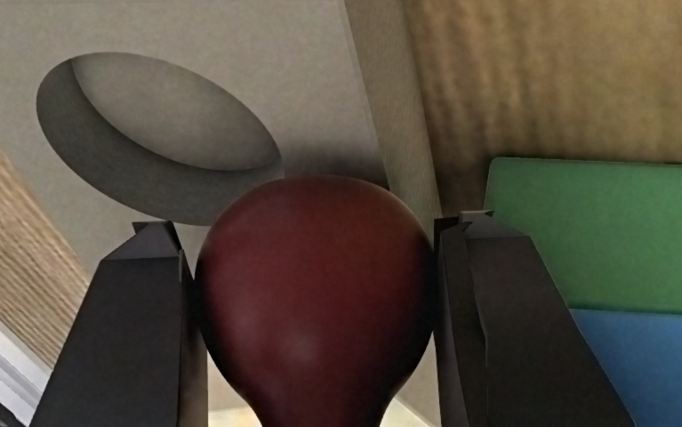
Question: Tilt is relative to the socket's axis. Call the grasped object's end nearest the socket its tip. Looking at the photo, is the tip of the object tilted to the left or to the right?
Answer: To the left.

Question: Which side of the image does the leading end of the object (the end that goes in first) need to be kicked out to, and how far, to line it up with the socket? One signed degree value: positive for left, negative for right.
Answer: -16°

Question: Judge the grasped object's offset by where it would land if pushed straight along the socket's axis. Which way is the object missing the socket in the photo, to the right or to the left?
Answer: It's missing it to the right.
